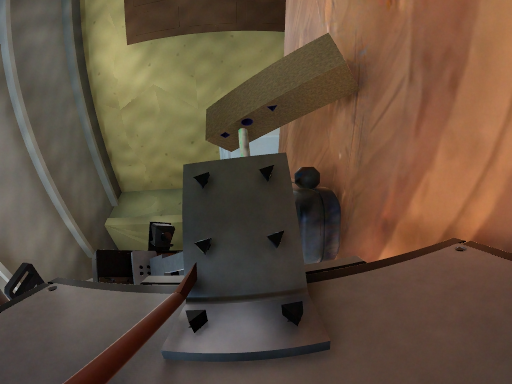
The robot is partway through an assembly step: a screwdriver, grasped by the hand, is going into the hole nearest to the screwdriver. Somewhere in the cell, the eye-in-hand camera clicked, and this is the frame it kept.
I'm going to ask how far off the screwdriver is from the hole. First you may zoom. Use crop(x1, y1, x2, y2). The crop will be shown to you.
crop(190, 90, 290, 190)
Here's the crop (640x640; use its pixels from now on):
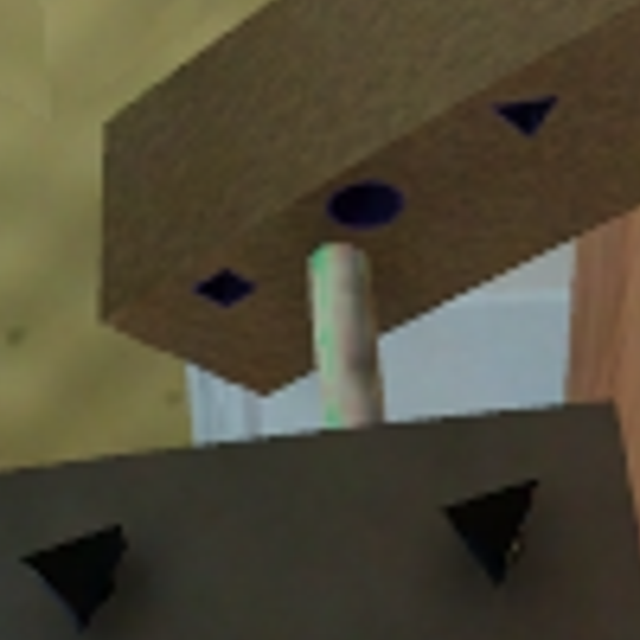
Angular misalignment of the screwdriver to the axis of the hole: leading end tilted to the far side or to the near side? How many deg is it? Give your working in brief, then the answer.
If it were straight, the screwdriver would be seen about 55° from end-on
It's seen about 53° from end-on
Its back end leans 55 - 53 = 2° to the near side, so its leading end points to the far side
Answer: 2 deg to the far side
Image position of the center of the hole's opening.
(365,205)
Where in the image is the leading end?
(338,261)
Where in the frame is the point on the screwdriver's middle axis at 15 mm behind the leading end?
(346,356)
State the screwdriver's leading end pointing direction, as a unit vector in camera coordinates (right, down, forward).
[-0.10, -0.92, 0.37]
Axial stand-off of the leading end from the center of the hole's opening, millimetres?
7.5 mm
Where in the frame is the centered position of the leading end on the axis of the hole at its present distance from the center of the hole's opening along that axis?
(369,251)
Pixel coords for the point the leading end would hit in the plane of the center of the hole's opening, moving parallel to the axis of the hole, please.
(334,215)
